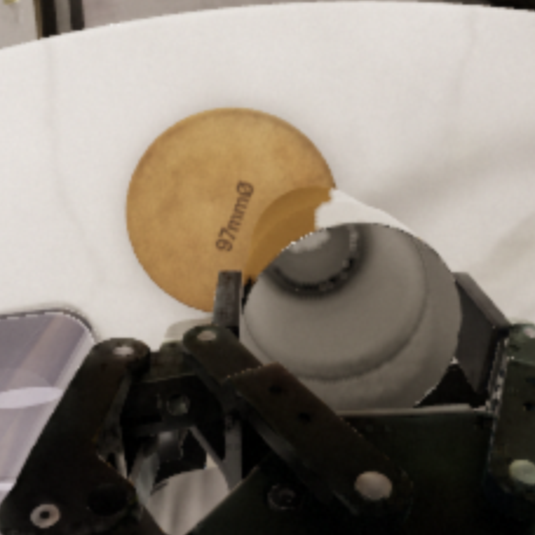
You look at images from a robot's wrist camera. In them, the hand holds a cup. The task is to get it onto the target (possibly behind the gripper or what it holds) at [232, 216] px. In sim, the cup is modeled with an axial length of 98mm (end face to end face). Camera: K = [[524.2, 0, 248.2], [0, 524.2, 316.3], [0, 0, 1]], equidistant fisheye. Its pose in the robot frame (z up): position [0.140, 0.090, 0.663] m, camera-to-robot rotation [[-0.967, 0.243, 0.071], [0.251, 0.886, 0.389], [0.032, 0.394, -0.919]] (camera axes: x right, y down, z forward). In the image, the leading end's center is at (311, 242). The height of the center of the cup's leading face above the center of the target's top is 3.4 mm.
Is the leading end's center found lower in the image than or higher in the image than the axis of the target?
lower
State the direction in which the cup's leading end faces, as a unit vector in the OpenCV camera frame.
[-0.02, -0.40, 0.91]
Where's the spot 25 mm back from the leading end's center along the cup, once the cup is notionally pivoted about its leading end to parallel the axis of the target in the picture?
(319, 258)
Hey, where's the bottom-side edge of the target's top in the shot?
(233, 316)
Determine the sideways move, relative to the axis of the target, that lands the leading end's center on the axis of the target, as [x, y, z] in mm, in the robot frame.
[32.1, -20.5, 0.0]
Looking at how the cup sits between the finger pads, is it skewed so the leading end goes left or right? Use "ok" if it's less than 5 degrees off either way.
ok
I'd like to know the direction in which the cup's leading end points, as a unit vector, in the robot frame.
[-0.01, -0.01, -1.00]
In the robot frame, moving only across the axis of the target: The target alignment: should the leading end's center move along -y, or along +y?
-y
